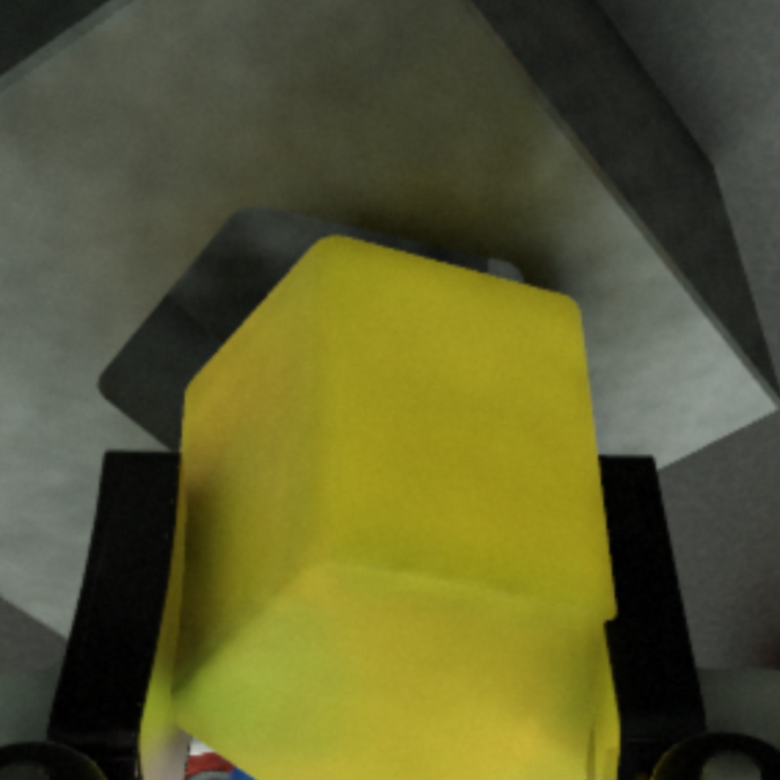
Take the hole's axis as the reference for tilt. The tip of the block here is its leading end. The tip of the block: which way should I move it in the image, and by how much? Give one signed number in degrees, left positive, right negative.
4°

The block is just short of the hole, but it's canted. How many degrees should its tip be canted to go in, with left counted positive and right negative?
+4°

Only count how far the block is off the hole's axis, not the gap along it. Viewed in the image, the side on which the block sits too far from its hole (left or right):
Right
